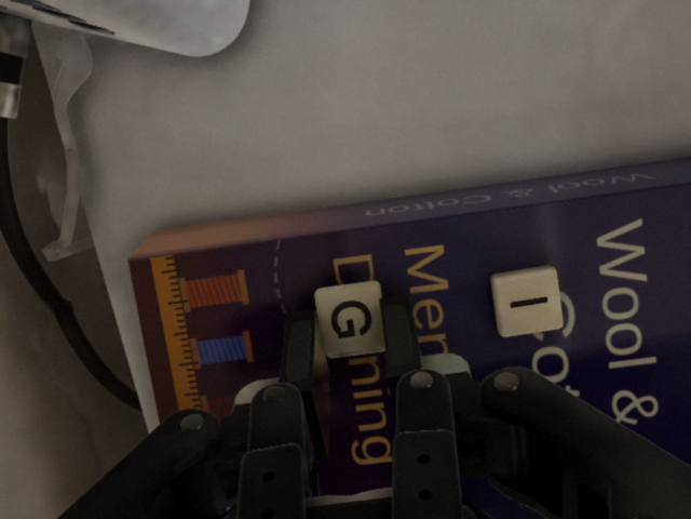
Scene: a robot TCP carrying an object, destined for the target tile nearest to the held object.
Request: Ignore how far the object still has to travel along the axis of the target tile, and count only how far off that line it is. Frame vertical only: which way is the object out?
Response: Toward the top
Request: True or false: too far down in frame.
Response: False
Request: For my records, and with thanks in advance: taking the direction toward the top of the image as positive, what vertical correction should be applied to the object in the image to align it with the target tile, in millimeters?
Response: -4.3 mm
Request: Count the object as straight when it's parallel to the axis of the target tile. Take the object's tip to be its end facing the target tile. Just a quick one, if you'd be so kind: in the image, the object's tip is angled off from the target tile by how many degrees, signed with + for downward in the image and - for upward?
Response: +6°
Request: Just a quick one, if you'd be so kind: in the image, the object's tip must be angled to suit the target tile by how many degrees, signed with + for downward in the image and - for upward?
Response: -6°
